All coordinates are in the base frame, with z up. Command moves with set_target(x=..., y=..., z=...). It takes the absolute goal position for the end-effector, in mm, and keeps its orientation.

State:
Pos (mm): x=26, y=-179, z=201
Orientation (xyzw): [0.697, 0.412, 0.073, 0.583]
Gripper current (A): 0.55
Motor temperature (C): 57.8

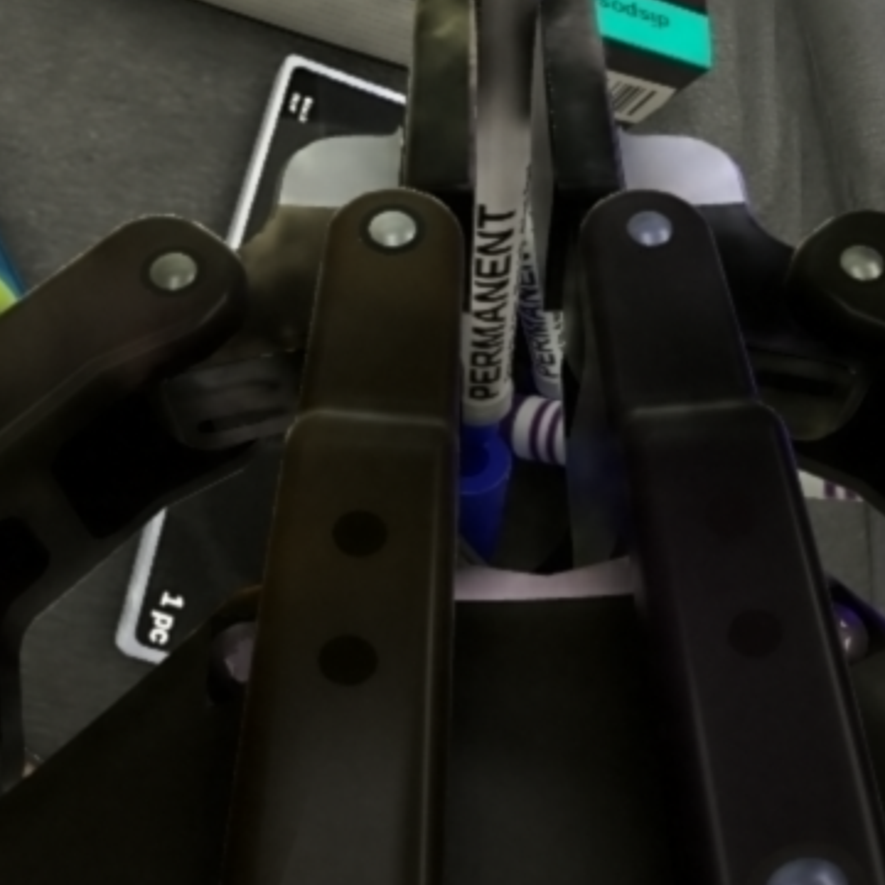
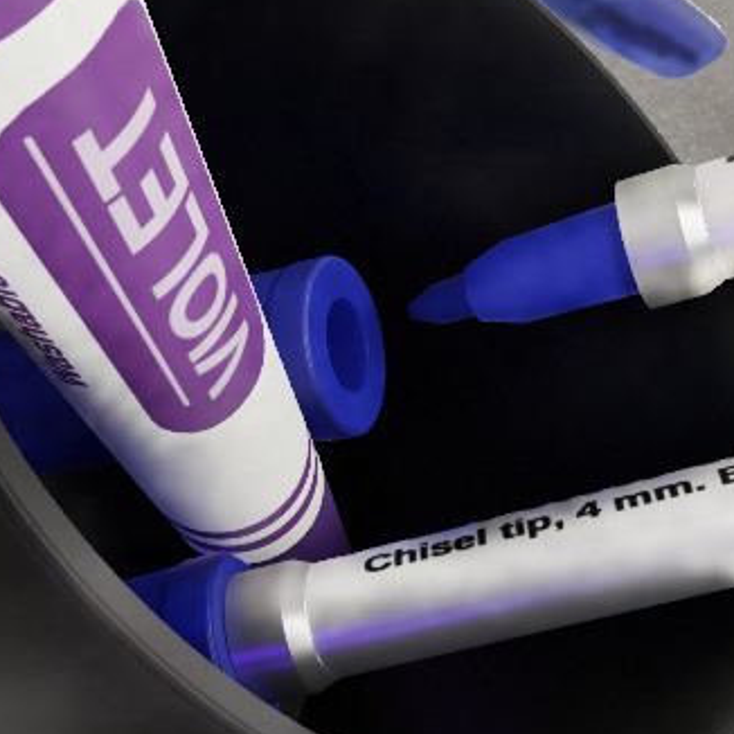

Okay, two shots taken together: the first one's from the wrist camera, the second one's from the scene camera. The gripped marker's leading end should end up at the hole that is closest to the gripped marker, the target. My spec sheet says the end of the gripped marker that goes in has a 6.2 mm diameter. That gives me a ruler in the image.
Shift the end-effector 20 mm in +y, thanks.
set_target(x=26, y=-159, z=201)
